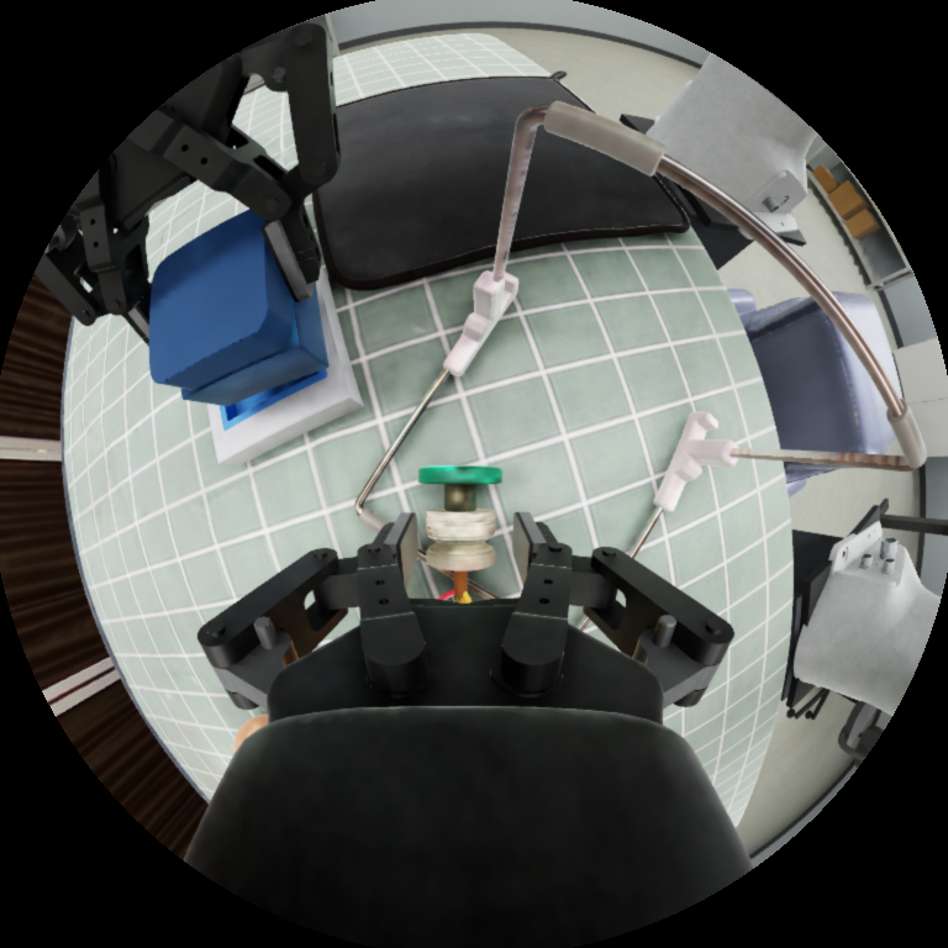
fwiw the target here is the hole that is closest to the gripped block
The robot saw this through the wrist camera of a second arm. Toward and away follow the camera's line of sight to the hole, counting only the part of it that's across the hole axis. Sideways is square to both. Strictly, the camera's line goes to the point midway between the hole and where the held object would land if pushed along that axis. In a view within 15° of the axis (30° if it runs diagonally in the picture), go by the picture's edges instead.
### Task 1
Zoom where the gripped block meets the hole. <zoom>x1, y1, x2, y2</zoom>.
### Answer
<zoom>180, 160, 450, 430</zoom>
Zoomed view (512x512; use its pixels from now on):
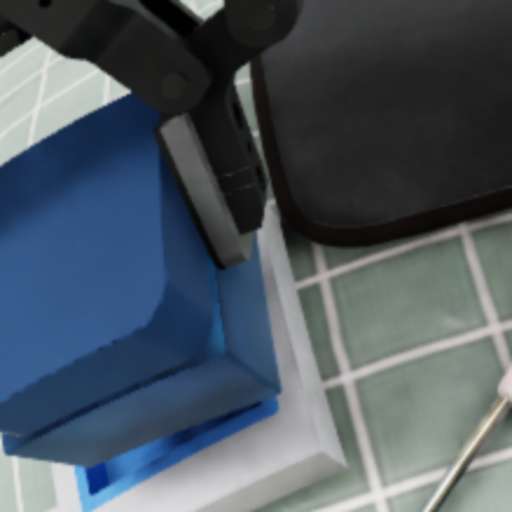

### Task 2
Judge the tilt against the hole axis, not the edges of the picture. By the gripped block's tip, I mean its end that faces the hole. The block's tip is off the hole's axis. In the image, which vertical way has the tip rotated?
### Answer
Up

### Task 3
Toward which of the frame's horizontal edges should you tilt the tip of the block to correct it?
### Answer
Toward the bottom edge

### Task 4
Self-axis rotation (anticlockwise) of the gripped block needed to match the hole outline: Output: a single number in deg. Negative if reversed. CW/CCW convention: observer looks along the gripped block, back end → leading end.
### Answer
6

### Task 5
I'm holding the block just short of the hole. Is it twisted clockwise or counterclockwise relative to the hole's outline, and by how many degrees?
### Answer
Clockwise, 6 degrees.

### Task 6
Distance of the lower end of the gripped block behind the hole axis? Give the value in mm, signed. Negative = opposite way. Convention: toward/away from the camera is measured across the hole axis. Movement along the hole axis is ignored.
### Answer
-10

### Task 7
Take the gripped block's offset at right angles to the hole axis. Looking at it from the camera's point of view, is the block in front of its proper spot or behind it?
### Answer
front

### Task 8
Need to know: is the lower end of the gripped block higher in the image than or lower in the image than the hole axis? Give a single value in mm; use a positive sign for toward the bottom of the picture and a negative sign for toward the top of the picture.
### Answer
-9

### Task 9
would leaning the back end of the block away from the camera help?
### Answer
yes

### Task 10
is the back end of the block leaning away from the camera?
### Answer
no

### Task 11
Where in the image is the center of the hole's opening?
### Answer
(151, 358)

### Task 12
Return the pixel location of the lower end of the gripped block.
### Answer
(163, 326)

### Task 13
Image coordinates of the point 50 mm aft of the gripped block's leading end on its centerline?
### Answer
(62, 261)

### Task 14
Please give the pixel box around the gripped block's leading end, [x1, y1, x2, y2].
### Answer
[70, 194, 283, 469]

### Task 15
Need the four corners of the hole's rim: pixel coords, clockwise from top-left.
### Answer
(67, 324), (224, 230), (262, 404), (90, 497)

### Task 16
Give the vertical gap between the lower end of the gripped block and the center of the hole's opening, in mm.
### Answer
14 mm

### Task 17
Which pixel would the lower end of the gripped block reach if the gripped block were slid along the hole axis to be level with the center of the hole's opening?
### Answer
(187, 343)

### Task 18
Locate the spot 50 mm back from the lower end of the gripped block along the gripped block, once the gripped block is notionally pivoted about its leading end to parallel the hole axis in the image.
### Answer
(53, 246)
